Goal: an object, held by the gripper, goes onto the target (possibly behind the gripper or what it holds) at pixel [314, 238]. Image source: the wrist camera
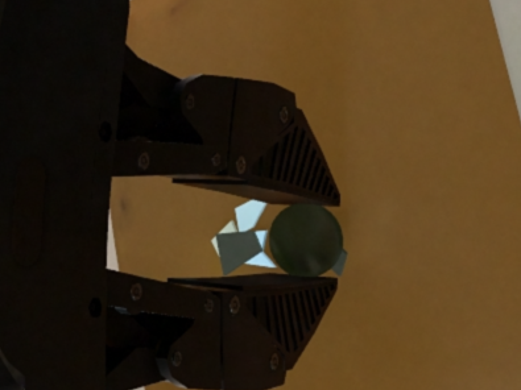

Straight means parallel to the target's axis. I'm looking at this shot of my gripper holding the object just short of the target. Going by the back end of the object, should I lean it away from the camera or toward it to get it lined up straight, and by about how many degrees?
Away from the camera, 11°

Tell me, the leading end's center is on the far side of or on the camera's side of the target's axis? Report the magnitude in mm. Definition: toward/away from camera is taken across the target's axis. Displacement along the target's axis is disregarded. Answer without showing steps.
0.4 mm to the camera's side

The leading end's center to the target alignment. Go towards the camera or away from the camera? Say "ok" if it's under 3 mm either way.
ok
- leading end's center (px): [308, 239]
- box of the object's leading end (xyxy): [275, 202, 343, 275]
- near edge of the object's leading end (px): [342, 232]
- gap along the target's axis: 4.9 mm
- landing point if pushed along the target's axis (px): [315, 238]
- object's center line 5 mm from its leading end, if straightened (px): [301, 240]
